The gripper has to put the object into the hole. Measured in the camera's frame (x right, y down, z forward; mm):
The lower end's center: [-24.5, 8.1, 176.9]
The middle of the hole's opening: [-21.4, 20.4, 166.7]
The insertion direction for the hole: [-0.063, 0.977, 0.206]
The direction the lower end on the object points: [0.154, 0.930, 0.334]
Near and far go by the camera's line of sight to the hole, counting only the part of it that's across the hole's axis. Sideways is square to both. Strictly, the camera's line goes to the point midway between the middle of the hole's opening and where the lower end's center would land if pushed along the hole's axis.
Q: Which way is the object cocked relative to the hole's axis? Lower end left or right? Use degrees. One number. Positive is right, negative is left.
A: 13
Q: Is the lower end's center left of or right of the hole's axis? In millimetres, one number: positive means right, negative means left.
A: -2
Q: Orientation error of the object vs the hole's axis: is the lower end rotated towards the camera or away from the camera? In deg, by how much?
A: 6 degrees away
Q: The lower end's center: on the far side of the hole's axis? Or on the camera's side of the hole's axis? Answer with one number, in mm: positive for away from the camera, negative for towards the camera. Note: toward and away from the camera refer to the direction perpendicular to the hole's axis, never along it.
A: 13
